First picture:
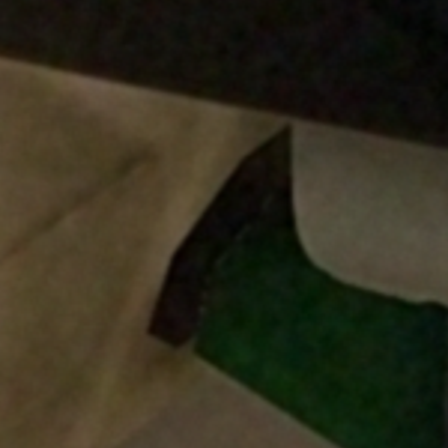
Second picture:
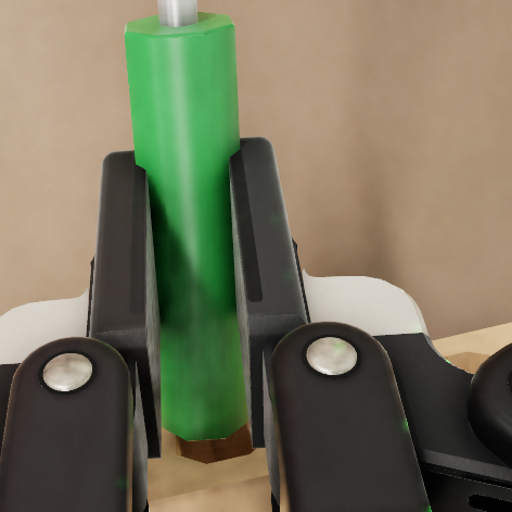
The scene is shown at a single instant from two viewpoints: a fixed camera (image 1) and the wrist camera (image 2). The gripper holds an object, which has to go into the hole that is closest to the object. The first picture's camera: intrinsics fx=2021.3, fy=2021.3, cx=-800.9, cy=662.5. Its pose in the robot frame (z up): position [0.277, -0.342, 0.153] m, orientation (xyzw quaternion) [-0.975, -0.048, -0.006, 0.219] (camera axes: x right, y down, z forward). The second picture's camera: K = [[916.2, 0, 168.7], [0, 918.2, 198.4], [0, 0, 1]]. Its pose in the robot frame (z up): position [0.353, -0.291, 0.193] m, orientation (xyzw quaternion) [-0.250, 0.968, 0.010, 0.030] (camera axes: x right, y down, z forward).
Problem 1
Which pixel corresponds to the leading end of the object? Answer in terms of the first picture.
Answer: (285, 267)

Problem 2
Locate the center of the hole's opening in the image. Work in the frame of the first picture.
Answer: (242, 232)

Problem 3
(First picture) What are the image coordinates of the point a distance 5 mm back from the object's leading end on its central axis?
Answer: (351, 306)

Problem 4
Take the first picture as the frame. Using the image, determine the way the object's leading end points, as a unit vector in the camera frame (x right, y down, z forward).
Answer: [-0.43, -0.60, 0.68]

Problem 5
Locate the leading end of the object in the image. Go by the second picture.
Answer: (204, 413)

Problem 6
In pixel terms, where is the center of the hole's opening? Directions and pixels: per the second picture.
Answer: (224, 432)

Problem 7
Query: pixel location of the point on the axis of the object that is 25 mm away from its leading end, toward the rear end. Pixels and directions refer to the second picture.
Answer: (194, 266)

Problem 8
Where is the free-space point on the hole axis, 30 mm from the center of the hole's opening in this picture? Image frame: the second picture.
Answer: (176, 247)

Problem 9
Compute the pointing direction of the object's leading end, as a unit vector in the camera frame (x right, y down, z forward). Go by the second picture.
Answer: [0.07, 0.92, 0.38]

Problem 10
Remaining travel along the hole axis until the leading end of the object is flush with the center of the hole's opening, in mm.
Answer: 2.2 mm

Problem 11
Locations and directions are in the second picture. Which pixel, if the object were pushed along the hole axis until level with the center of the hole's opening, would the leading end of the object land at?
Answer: (207, 425)

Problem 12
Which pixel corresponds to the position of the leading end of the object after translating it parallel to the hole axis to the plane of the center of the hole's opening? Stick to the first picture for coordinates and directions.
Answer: (254, 250)

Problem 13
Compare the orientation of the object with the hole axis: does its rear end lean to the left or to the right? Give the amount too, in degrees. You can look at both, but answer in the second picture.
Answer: 9° right

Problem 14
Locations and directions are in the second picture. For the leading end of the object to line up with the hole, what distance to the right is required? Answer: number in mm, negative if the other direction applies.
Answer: 2.3

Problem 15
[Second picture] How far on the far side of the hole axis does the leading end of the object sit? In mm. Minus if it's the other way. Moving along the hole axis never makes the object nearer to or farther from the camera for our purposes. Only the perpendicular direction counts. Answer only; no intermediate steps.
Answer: 3.2

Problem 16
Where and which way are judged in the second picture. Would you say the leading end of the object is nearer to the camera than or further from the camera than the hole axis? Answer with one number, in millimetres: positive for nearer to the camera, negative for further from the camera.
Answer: -3.2

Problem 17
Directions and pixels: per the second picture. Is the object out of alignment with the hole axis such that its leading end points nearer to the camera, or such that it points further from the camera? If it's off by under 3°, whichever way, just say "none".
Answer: further

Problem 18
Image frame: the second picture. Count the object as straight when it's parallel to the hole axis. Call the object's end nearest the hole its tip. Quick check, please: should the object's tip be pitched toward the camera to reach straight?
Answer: Yes

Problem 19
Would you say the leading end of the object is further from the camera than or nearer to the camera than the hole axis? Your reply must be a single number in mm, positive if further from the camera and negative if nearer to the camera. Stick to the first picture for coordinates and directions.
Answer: 3.9

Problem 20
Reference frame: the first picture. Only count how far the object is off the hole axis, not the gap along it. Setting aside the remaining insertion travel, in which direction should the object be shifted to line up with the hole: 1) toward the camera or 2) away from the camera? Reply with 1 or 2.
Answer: 1
